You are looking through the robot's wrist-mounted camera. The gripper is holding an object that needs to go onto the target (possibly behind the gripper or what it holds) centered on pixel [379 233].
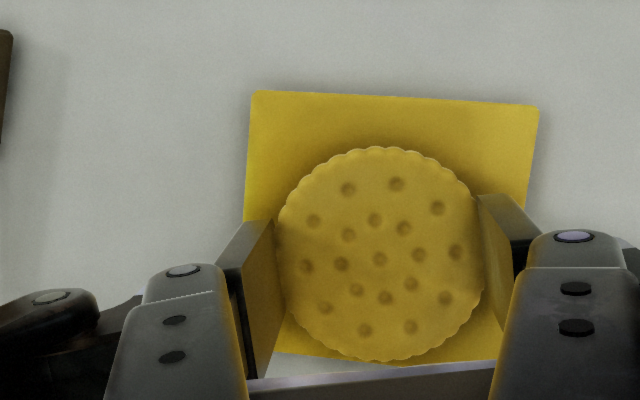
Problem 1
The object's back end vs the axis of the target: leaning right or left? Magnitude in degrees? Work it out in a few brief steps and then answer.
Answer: Leading end at (379, 253)
10 mm back along its center line: (380, 268)
If it were straight, that would be at (380, 265)
The difference has a component of 0.0 px right
At about 4.89 px/mm, that's 0.0 / 4.89 = 0.0 mm
Its back end leans asin(0.0 / 10) = 0° that way
Answer: 0°
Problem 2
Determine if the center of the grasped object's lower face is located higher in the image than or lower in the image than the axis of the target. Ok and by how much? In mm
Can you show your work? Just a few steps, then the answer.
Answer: Leading end at (379, 253), target at (379, 233)
Gap along the axis ≈ 8.1 mm
Pushed straight on, it lands at (379, 245)
Its miss has a component of 12.5 px down in the image
Scale that way ≈ 4.2 px/mm
Offset = 12.5 / 4.2 = 3.0 mm
Answer: lower, 3.0 mm
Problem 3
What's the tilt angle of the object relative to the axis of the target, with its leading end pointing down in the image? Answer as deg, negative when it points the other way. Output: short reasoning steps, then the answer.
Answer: Leading end at (379, 253)
10 mm back along its center line: (380, 268)
If it were straight, that would be at (380, 265)
The difference has a component of 3.1 px down in the image
At about 4.74 px/mm, that's 3.1 / 4.74 = 0.7 mm
Its back end leans asin(0.7 / 10) = 4° that way, so its leading end points up in the image
Answer: -4
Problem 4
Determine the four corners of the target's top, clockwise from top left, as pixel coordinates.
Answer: (250, 81), (541, 105), (504, 380), (232, 349)
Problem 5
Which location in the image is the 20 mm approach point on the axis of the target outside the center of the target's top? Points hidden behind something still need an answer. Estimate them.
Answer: (380, 253)
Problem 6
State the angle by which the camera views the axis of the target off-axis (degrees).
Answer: 11°
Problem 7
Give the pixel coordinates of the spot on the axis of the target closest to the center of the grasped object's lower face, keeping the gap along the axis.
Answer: (379, 240)
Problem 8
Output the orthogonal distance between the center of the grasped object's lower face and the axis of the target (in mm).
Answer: 3.0 mm
